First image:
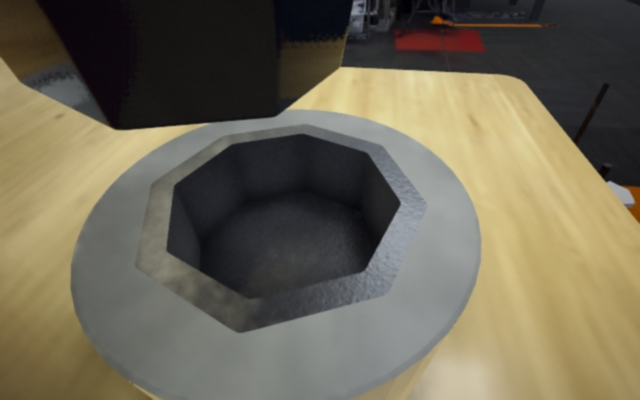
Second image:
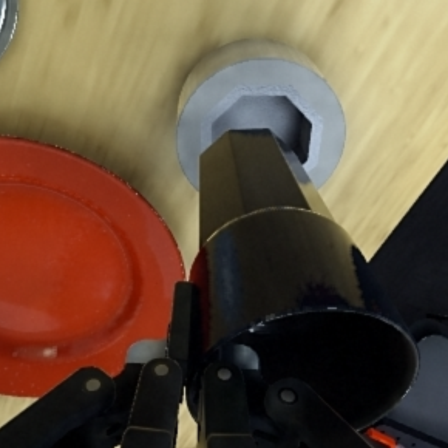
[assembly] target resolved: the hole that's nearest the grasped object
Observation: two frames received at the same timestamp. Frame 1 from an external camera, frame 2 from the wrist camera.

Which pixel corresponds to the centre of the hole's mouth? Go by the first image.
(283, 193)
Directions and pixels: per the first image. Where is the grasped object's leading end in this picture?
(198, 52)
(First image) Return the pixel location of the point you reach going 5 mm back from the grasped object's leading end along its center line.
(192, 23)
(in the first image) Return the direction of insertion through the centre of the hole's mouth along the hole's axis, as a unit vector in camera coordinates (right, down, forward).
[0.01, 0.73, 0.68]
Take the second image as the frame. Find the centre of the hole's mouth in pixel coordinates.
(261, 142)
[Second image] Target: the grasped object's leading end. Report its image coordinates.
(246, 169)
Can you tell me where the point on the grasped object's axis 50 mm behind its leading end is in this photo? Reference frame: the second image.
(261, 229)
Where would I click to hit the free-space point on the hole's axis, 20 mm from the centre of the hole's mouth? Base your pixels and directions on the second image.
(264, 157)
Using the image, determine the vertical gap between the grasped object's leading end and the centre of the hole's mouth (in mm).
38.2 mm
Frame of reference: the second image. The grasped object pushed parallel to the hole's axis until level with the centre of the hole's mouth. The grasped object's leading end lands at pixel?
(240, 140)
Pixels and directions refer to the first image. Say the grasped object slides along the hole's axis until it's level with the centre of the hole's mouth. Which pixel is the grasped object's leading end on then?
(237, 198)
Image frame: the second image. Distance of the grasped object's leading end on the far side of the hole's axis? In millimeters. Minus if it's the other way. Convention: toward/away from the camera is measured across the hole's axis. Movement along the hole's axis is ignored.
-4.6
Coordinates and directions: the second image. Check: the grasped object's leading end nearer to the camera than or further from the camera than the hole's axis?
nearer
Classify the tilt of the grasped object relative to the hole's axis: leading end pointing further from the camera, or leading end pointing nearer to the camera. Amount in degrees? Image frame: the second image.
nearer, 6°
